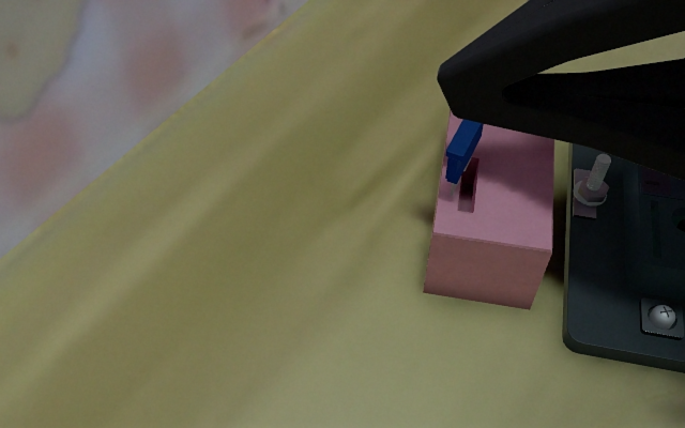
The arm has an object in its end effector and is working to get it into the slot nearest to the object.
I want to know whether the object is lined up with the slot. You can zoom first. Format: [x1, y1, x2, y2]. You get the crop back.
[370, 100, 510, 240]
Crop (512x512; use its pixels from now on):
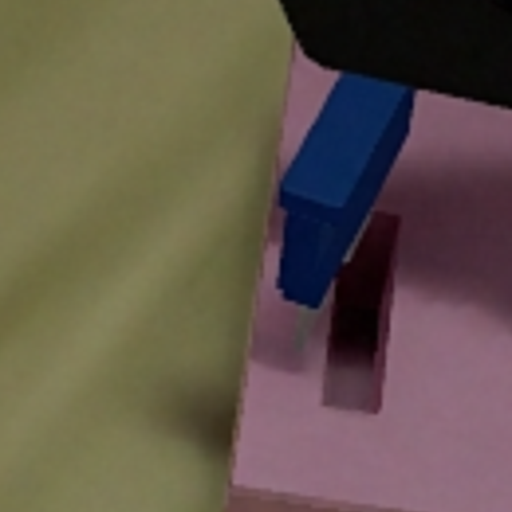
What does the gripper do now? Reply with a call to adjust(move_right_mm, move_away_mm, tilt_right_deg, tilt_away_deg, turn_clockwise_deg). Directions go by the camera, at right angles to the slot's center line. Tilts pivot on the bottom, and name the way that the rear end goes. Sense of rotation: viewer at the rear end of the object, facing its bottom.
adjust(2.4, -1.7, 1, 0, -15)
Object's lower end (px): [332, 282]
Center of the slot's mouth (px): [362, 307]
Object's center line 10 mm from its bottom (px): [347, 187]
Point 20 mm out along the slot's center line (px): [403, 110]
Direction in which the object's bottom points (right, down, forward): [0.02, 0.61, 0.79]
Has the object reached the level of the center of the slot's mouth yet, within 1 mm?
Yes
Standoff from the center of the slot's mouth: 0 mm
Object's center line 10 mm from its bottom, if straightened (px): [351, 187]
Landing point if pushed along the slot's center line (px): [332, 283]
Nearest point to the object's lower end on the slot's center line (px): [362, 306]
